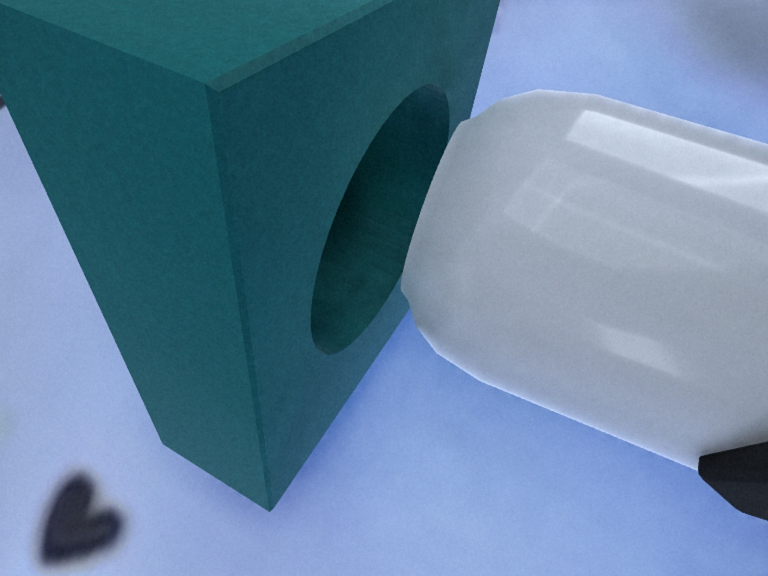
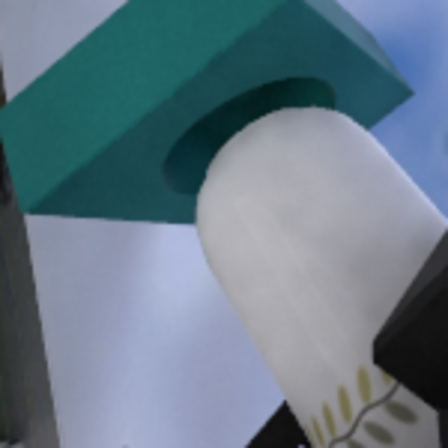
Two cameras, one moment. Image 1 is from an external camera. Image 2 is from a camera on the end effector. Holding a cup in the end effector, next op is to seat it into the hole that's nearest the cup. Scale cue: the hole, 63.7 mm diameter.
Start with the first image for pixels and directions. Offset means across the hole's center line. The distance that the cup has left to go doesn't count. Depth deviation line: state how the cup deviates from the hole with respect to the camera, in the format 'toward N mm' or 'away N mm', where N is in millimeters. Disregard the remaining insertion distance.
toward 3 mm
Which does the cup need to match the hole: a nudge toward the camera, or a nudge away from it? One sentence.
It needs a nudge away from the camera.
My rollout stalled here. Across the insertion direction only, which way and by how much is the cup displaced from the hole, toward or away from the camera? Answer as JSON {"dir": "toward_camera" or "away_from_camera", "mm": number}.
{"dir": "toward_camera", "mm": 3}
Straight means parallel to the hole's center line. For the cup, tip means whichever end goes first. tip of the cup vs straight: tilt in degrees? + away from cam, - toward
-7°
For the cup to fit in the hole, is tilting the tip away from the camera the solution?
Yes
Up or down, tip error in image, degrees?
Down 3°
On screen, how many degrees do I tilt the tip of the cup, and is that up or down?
3°, up
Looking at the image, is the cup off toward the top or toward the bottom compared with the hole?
It's off toward the top of the image.
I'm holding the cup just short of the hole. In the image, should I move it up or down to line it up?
down
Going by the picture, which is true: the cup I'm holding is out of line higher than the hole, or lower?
higher
